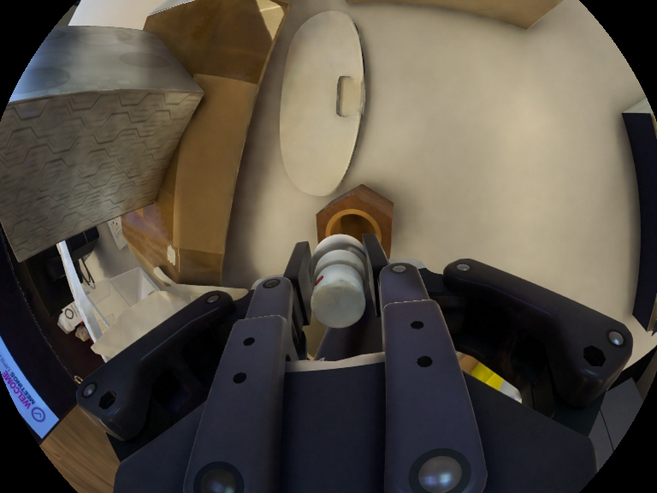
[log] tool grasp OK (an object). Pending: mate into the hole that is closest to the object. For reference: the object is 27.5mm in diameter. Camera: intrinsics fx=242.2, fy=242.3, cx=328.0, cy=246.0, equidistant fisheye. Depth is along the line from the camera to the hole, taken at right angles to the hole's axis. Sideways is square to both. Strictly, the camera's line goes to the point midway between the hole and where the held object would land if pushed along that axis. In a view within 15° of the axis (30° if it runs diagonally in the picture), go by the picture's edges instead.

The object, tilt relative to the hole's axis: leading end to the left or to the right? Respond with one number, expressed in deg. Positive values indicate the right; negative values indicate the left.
-8
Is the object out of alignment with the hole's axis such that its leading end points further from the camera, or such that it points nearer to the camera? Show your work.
Leading end at (340, 261)
30 mm back along its center line: (340, 286)
If it were straight, that would be at (321, 295)
The difference has a component of 15.1 px nearer to the camera
At about 2.04 px/mm, that's 15.1 / 2.04 = 7.4 mm
Its tail end leans asin(7.4 / 30) = 14° that way, so its leading end points further from the camera
=> Further
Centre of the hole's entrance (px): (353, 236)
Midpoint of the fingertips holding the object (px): (339, 258)
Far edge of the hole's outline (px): (343, 255)
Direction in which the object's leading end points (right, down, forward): [0.05, -0.26, 0.97]
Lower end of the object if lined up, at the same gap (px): (340, 260)
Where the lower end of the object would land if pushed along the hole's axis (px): (352, 237)
